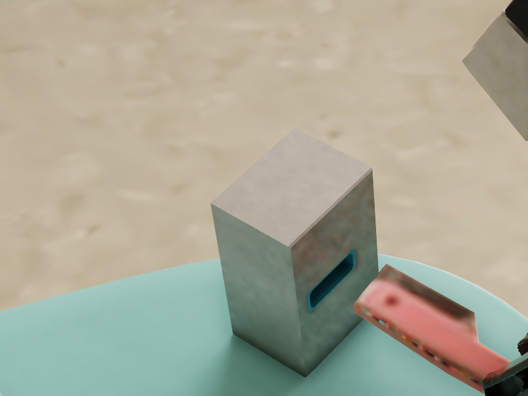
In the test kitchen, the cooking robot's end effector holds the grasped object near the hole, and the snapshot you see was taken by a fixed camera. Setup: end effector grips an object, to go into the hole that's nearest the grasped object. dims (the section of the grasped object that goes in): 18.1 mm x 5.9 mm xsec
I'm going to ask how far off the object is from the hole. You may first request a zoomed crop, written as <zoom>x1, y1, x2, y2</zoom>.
<zoom>208, 76, 528, 396</zoom>
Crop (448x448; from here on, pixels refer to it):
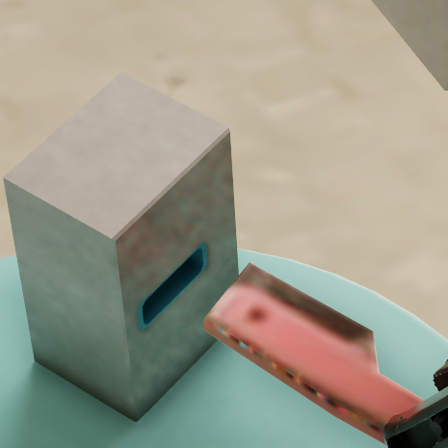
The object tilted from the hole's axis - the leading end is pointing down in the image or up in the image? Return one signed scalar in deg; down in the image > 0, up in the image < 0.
-0.7
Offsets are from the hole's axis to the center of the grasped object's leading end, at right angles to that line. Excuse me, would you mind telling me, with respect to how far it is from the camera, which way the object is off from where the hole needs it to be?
Too far from the camera
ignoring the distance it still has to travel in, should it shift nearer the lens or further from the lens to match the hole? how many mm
nearer the lens, 8.7 mm
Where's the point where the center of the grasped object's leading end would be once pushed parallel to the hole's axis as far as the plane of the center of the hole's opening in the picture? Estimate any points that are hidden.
(198, 279)
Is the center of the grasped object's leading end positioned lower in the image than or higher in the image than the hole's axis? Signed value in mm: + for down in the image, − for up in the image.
-3.7
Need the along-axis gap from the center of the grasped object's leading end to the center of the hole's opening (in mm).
6.8
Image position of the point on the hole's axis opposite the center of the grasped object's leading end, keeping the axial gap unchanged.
(199, 301)
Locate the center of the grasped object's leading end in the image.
(224, 294)
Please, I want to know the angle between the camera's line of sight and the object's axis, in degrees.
68.6
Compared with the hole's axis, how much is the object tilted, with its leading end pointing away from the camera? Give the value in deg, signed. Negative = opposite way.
-3.8
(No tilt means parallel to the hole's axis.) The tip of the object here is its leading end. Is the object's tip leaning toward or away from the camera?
It's leaning toward the camera.
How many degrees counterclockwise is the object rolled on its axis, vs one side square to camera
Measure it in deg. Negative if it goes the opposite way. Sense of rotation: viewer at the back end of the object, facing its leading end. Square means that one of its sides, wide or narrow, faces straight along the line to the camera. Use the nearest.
-32.1
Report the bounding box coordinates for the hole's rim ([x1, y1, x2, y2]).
[141, 245, 203, 327]
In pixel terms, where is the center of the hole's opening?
(173, 286)
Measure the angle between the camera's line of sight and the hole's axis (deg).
63.6
